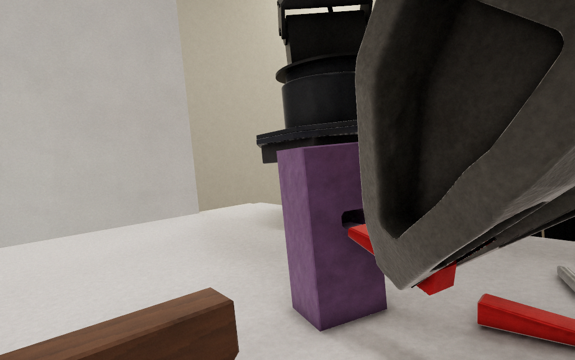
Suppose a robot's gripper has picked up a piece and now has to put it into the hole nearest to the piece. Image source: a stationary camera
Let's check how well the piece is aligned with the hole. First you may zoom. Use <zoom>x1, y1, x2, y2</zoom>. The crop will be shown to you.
<zoom>280, 180, 380, 280</zoom>
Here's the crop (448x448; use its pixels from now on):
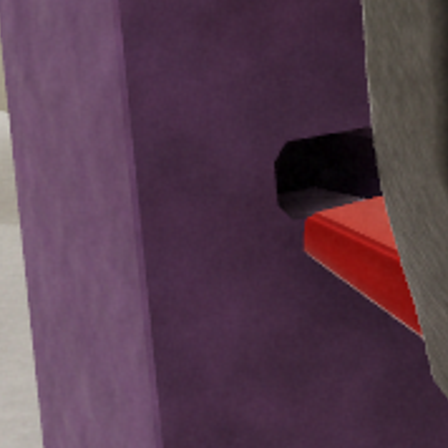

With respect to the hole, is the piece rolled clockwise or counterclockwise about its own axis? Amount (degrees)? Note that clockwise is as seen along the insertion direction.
1° counterclockwise

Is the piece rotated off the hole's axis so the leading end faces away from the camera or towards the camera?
Towards

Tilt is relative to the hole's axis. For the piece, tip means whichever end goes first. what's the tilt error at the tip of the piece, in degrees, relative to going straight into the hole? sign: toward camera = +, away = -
+8°

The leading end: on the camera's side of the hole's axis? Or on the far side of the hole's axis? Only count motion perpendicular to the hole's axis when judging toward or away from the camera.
Camera's side

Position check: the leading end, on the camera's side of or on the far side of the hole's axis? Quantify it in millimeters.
6.1 mm to the camera's side

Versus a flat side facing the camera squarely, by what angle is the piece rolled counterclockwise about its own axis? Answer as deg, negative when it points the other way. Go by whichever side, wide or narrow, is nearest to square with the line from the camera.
35

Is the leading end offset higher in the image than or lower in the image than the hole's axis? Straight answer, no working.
Lower

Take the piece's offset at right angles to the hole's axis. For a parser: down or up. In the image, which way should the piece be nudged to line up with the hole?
up

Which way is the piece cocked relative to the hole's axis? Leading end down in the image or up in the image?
Up

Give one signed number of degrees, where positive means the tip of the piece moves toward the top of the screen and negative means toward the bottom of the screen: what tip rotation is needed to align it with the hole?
-11

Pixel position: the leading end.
[347, 220]

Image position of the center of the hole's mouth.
[334, 172]

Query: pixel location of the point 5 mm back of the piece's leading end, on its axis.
[383, 240]

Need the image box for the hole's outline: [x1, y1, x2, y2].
[275, 126, 391, 219]

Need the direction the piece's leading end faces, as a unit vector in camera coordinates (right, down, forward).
[-0.47, -0.24, 0.85]

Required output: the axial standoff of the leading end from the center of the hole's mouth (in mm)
12.2

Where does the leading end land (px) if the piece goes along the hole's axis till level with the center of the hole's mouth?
[275, 201]
